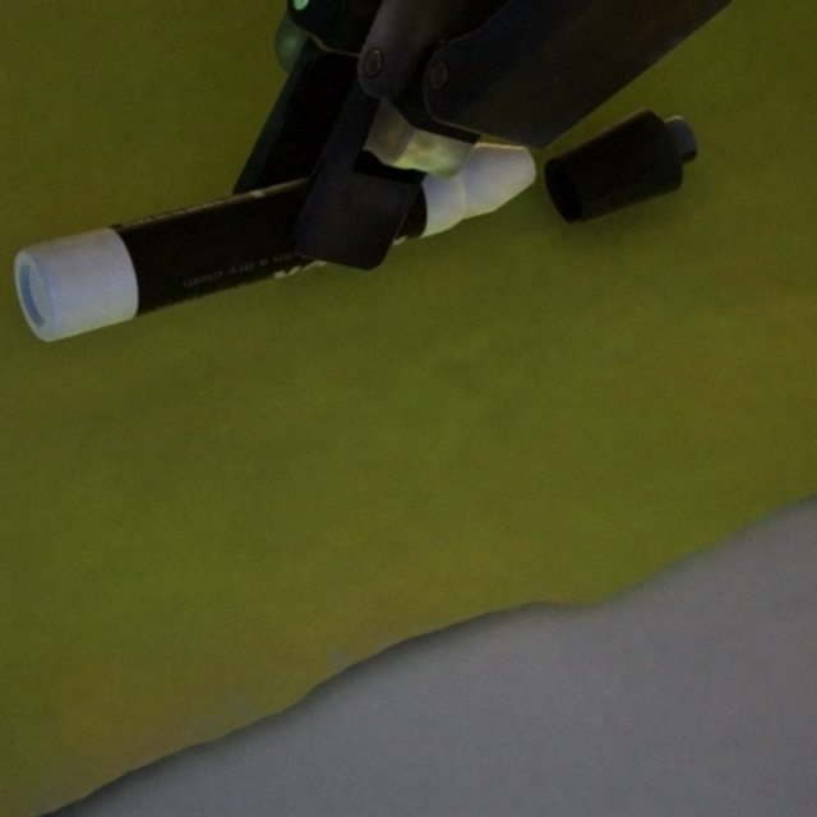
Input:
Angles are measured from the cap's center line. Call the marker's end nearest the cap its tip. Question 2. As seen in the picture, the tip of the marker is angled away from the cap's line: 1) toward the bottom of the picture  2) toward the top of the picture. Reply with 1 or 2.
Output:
1
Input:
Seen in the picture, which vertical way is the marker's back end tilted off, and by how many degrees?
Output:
Up, 8°
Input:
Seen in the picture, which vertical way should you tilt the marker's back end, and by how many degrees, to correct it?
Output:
Down, 8°
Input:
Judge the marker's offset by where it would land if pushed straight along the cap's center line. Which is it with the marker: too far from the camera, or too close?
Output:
Too far from the camera, 1 mm.
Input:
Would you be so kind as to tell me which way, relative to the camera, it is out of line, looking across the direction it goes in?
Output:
Away from the camera
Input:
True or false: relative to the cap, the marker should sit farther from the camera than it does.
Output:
False
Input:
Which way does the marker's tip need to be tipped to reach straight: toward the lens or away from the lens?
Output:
Toward the lens, by 8°.
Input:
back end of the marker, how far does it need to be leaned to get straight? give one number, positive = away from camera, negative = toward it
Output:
+8°
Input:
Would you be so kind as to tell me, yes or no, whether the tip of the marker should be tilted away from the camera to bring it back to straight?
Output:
No
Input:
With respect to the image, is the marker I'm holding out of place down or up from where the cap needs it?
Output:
up
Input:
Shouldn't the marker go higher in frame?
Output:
No
